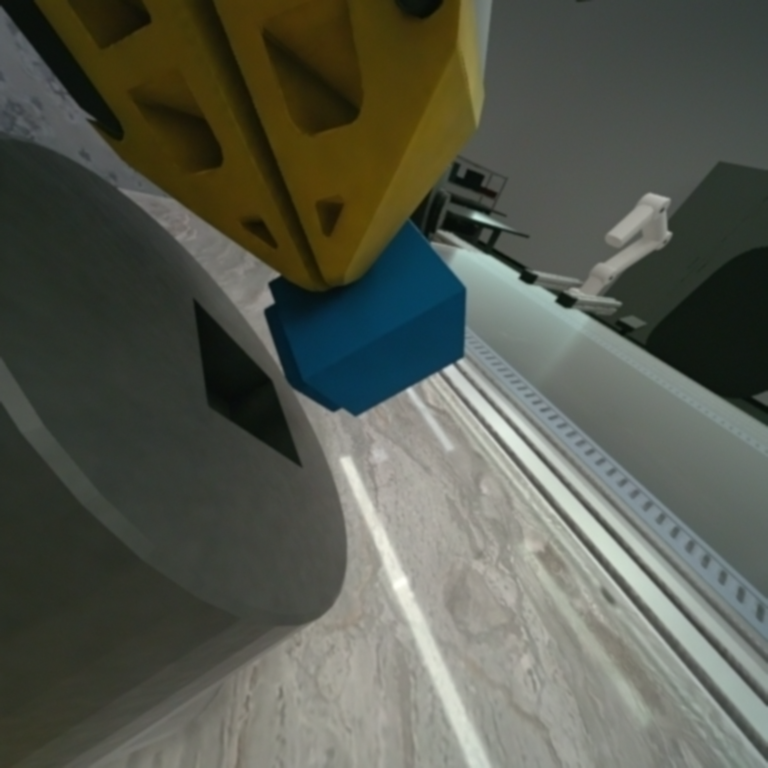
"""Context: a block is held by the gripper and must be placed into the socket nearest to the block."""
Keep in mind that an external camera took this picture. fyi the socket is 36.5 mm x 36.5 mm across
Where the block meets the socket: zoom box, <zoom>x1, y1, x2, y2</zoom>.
<zoom>80, 110, 520, 550</zoom>
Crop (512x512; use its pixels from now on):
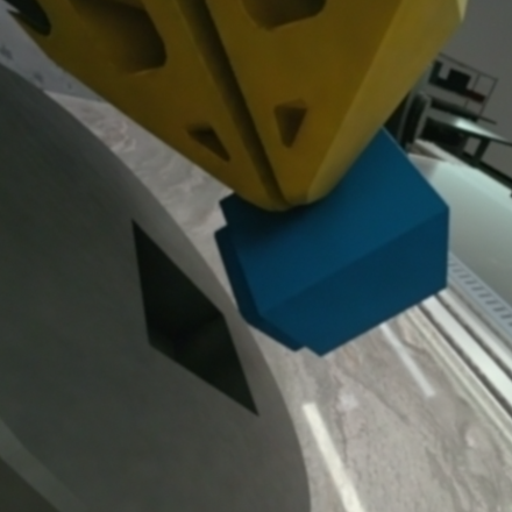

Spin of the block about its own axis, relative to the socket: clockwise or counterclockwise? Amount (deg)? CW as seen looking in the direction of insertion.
Counterclockwise, 9 deg

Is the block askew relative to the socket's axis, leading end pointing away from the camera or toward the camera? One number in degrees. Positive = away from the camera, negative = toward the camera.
10

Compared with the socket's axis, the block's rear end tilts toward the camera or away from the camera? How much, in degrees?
Toward, 10 deg

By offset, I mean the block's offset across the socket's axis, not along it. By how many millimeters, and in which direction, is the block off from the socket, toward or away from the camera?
5.0 mm away from the camera
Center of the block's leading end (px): (257, 296)
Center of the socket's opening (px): (199, 323)
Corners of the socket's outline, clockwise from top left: (131, 217), (223, 314), (259, 417), (148, 344)
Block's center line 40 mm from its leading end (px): (401, 214)
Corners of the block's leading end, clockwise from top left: (209, 226), (267, 280), (298, 355), (240, 321)
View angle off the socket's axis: 74 deg
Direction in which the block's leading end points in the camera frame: [-0.87, 0.48, 0.05]
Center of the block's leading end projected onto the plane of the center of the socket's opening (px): (206, 323)
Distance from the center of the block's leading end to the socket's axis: 5.0 mm
